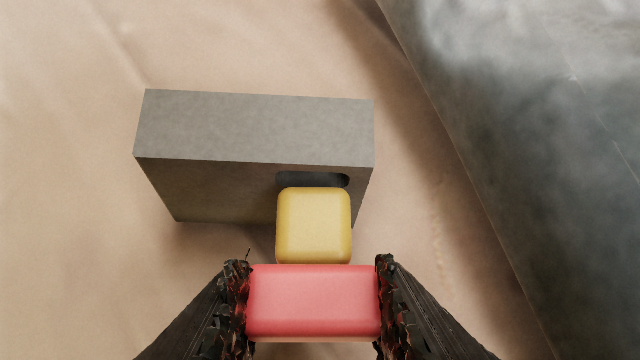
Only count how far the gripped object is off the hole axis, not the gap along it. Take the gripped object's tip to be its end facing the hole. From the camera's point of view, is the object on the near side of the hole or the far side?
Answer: The far side.

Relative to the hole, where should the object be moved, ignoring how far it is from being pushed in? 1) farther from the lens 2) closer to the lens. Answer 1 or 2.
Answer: 2

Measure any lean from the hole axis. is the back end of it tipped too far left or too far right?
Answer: right

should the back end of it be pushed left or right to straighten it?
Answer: left

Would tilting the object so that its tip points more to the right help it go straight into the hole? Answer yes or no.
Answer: yes

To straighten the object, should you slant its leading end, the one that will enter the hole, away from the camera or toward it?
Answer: toward

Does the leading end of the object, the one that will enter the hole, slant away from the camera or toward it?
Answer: away

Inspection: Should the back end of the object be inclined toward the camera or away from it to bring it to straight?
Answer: The back end should be inclined 3.9° away from the camera.
